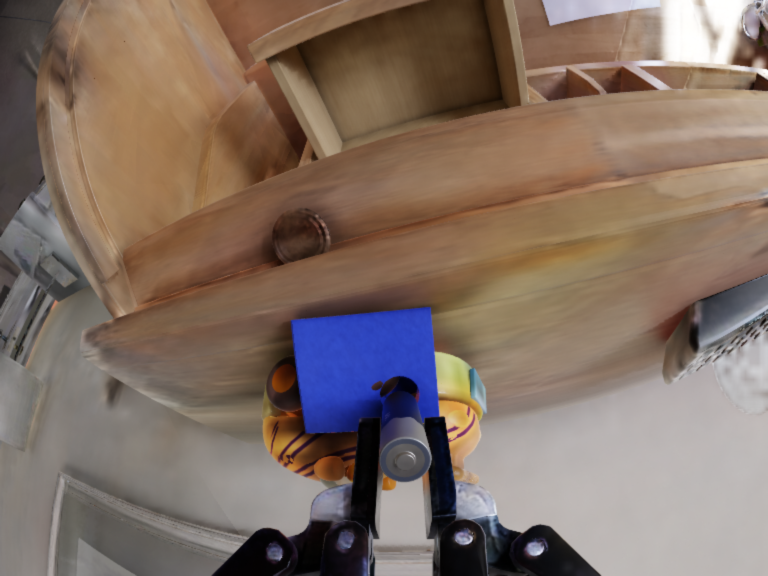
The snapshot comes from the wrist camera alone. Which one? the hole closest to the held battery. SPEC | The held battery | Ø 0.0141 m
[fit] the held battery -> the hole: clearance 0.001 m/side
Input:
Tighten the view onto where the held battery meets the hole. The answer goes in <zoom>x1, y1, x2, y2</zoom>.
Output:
<zoom>330, 340, 470, 480</zoom>
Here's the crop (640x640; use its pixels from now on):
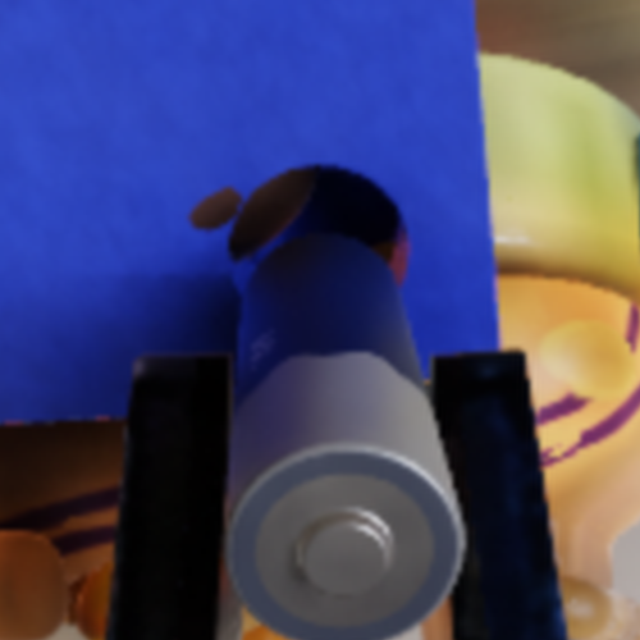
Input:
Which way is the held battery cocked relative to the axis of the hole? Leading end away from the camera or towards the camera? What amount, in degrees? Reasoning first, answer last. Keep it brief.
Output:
If it were straight, the held battery would be seen about 18° from end-on
It's seen about 17° from end-on
Its rear end leans 18 - 17 = 1° towards the camera, so its leading end points away from the camera
So: Away, 1°
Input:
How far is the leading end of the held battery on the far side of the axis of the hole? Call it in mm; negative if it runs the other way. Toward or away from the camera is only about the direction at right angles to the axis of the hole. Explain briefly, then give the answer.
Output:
Leading end at [321, 308], hole at [318, 251]
Gap along the axis ≈ 2.0 mm
Pushed straight in, it lands at [321, 301]
Its miss has a component of 49.3 px away from the camera
Scale that way ≈ 10.57 px/mm
Offset = 49.3 / 10.57 = 4.7 mm
So: 4.7
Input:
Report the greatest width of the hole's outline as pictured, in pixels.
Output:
181 px
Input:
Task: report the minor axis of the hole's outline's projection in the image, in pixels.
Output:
170 px
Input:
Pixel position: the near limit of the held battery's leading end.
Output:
[316, 232]
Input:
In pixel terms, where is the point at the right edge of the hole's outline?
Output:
[409, 244]
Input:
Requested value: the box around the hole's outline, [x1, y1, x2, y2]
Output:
[228, 164, 409, 336]
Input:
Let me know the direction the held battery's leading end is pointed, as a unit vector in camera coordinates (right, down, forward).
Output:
[0.02, 0.05, 1.00]
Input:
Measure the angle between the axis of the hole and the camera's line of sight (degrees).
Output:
16°
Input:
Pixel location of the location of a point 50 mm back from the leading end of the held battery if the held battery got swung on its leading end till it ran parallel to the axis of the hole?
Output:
[338, 570]
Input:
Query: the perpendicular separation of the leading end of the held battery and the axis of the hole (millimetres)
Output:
4.7 mm
